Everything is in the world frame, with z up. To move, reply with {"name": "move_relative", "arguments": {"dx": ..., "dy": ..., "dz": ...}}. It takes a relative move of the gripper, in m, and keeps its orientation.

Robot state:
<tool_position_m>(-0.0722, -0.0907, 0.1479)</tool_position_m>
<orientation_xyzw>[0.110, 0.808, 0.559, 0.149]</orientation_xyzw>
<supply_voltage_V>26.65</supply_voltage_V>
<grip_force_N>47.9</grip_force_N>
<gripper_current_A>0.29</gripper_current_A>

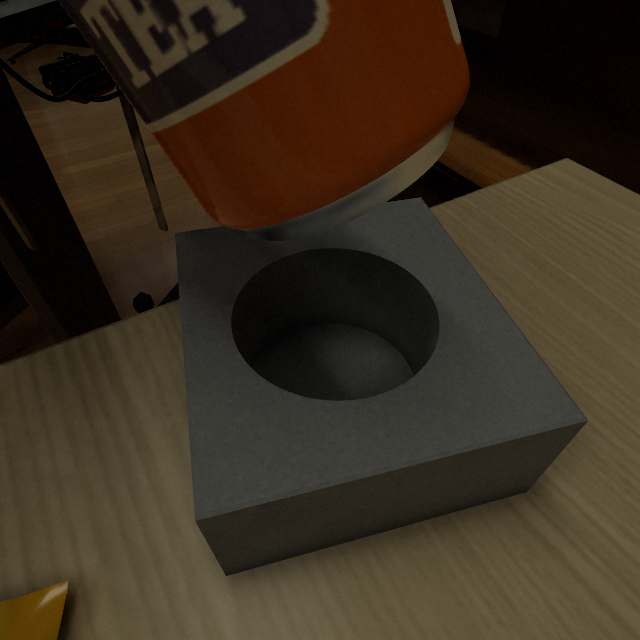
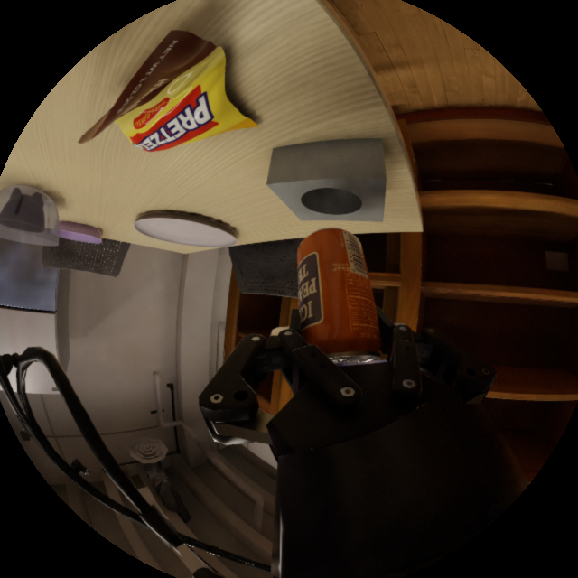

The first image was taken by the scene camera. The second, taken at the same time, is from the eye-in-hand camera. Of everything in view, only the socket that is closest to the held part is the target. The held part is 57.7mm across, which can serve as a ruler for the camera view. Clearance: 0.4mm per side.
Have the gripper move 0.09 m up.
{"name": "move_relative", "arguments": {"dx": 0.0000, "dy": 0.0000, "dz": 0.0900}}
